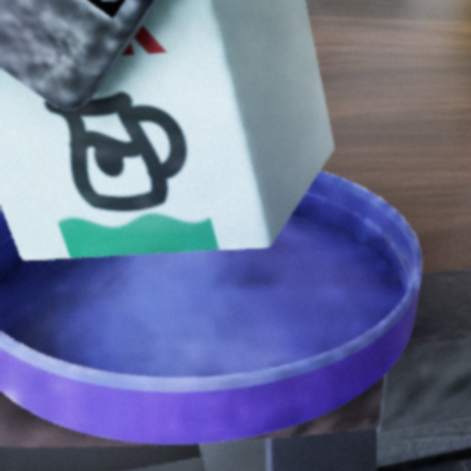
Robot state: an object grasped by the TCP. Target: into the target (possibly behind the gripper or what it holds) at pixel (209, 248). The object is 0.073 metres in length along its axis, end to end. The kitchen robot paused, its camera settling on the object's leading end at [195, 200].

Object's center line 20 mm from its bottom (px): [171, 114]
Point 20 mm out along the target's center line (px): [209, 167]
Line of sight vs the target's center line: 59°
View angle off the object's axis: 68°
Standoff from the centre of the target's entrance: 9.1 mm
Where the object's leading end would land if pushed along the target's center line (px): [195, 235]
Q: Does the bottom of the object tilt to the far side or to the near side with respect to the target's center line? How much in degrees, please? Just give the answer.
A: 6° to the near side
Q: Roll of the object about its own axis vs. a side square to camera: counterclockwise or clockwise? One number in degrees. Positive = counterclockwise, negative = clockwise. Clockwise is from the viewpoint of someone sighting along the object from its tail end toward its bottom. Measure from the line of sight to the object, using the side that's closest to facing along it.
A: -27
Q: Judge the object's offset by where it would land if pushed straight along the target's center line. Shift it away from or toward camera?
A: Toward
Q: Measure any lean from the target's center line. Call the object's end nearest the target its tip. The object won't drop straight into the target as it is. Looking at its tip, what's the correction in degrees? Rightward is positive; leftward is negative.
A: -13°
